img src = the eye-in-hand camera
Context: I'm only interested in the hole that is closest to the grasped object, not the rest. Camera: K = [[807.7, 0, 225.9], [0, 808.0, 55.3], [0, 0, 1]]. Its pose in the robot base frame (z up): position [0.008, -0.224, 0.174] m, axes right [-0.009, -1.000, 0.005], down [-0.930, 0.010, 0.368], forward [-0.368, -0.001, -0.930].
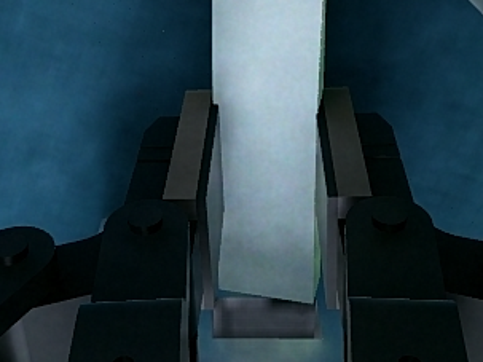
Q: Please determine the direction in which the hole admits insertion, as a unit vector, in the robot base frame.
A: [-1.00, 0.00, 0.00]
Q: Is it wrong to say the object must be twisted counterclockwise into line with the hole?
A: No
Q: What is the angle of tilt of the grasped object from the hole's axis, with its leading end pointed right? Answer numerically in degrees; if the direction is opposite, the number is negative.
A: 0
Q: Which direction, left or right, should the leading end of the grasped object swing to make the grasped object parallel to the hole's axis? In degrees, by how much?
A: 0°
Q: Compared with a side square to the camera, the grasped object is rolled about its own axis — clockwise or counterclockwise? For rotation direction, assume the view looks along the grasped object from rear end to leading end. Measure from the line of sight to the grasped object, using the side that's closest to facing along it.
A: clockwise
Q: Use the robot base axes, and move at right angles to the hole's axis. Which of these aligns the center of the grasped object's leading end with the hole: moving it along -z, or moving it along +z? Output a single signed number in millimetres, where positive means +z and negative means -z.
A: 5.0
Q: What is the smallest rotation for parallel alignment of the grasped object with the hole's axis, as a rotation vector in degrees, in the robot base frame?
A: [0, 0, 0]
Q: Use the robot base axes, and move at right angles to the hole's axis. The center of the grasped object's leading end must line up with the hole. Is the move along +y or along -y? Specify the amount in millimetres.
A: 1.2 mm +y
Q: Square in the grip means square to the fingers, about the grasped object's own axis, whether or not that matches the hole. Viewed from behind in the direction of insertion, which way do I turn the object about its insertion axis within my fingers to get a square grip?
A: Anticlockwise
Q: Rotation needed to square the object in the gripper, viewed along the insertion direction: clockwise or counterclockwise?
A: Counterclockwise
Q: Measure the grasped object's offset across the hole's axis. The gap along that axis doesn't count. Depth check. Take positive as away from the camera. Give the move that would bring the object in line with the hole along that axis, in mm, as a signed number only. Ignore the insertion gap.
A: -5.1
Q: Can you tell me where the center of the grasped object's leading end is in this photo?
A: (270, 283)
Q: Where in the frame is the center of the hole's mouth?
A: (265, 317)
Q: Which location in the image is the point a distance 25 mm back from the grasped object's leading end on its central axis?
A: (270, 175)
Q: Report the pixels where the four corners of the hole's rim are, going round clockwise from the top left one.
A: (211, 297), (317, 297), (323, 338), (209, 338)
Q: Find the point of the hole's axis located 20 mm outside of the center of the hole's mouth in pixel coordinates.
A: (266, 232)
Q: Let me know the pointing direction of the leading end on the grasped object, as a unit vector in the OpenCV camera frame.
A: [0.01, 0.93, 0.36]
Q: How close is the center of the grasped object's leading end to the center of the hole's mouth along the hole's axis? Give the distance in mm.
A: 4.4 mm
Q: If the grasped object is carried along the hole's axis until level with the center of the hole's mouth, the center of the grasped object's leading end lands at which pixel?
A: (269, 301)
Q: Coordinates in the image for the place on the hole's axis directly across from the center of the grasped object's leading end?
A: (265, 299)
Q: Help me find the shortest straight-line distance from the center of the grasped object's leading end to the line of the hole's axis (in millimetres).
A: 5.1
